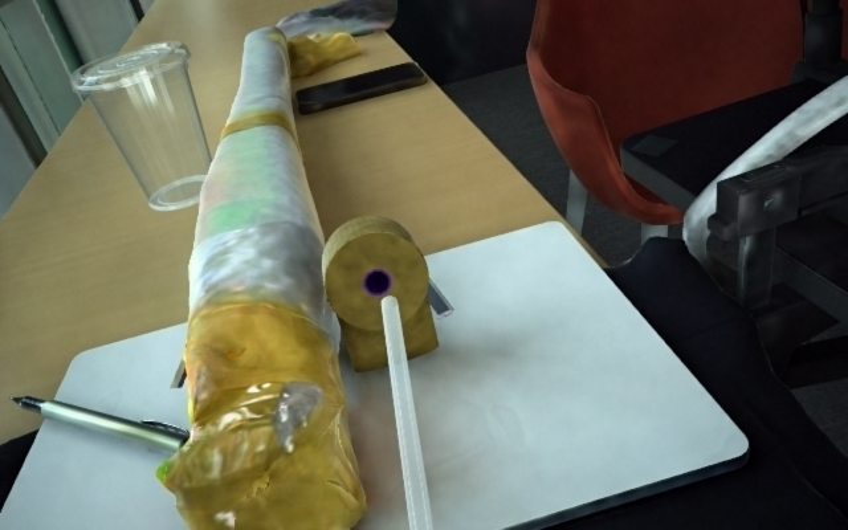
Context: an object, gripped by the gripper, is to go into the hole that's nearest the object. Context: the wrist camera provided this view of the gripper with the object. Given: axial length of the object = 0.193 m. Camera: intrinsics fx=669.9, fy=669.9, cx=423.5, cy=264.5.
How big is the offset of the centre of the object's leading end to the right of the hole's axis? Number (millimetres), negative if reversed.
1.7

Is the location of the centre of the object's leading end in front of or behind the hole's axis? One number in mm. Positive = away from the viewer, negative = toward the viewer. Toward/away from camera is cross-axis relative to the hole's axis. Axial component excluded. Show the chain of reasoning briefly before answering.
Leading end at [389, 302], hole at [377, 282]
Gap along the axis ≈ 33.0 mm
Pushed straight in, it lands at [378, 272]
Its miss has a component of 8.9 px toward the viewer
Scale that way ≈ 2.32 px/mm
Offset = 8.9 / 2.32 = 3.8 mm
Answer: -3.8

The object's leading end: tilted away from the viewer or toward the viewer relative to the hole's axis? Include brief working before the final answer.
If it were straight, the object would be seen about 23° from end-on
It's seen about 40° from end-on
Its rear end leans 40 - 23 = 17° away from the viewer, so its leading end points toward the viewer
Answer: toward
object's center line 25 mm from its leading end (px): [396, 350]
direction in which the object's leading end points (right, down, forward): [-0.13, -0.59, 0.79]
